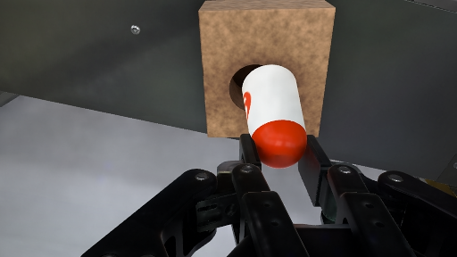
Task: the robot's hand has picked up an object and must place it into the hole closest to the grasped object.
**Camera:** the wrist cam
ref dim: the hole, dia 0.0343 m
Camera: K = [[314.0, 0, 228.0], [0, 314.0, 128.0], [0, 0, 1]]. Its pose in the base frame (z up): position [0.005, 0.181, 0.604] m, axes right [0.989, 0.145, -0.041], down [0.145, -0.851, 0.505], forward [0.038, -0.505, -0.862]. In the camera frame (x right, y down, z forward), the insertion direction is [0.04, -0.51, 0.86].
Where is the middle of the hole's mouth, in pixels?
(254, 89)
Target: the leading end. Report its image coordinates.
(268, 85)
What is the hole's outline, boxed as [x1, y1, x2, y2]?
[229, 64, 281, 112]
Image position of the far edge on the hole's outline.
(258, 112)
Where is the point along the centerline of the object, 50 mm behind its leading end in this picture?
(279, 145)
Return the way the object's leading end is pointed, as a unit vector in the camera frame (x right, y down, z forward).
[-0.02, -0.71, 0.70]
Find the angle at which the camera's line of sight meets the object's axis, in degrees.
38°
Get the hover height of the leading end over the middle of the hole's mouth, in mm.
9.4 mm
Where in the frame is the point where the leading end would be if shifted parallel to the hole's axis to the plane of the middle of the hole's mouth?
(267, 79)
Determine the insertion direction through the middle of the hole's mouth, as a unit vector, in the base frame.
[0.00, 0.00, -1.00]
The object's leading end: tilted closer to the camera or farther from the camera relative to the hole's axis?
Closer
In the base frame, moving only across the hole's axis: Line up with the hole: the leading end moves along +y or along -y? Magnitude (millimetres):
-y, 8.0 mm
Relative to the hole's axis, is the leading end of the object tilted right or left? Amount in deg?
Left, 1°
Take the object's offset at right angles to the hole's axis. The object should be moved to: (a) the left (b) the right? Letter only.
a
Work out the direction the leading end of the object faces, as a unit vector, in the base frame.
[-0.10, 0.25, -0.96]
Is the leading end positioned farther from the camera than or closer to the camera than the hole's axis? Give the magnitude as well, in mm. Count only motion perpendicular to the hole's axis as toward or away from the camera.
Closer, 5.5 mm
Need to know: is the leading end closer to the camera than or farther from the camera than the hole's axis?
Closer
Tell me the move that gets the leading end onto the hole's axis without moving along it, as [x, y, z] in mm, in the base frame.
[-6.9, -8.0, 0.0]
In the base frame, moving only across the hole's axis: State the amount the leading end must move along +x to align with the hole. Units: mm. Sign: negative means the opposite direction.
-6.9
